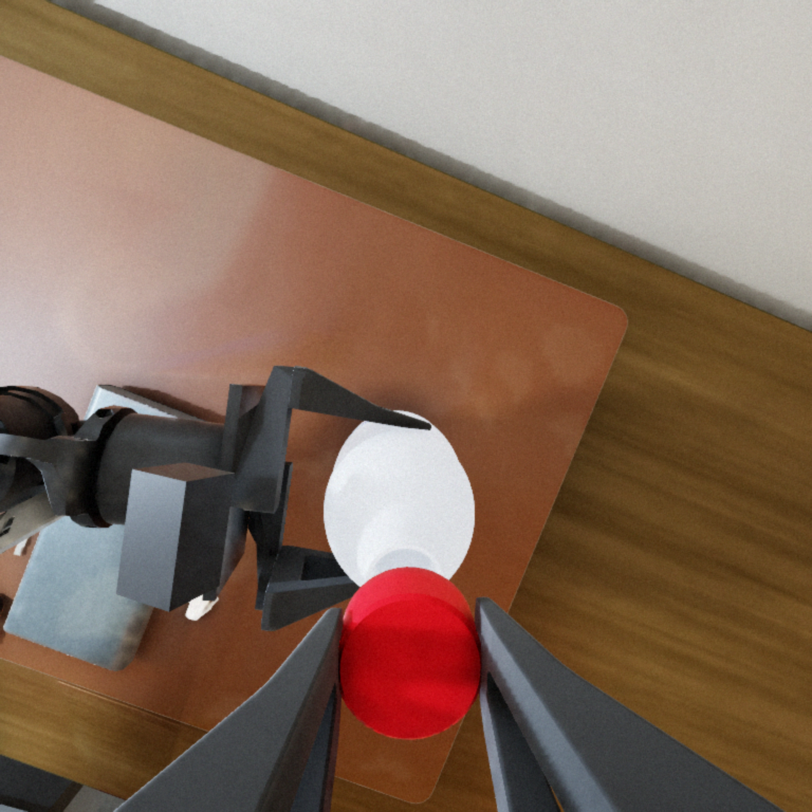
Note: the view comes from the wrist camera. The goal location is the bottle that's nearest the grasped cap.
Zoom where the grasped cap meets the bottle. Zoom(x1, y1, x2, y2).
zoom(270, 470, 560, 760)
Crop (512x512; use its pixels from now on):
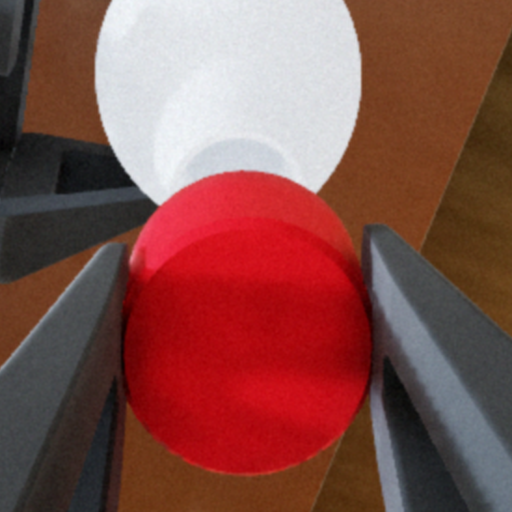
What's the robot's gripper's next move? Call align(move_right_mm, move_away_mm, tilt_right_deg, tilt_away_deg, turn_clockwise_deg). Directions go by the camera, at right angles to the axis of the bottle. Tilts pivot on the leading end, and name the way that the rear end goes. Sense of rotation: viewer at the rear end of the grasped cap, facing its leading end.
align(0.0, 3.1, 0, 0, 0)
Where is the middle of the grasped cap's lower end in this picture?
(243, 284)
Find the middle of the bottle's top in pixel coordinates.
(238, 200)
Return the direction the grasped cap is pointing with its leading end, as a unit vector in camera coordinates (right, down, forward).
[-0.03, -0.03, 1.00]
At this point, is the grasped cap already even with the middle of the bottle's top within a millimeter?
No
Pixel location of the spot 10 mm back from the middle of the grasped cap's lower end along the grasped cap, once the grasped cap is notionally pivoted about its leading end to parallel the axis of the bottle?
(246, 326)
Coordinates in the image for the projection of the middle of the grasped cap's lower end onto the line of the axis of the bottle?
(245, 307)
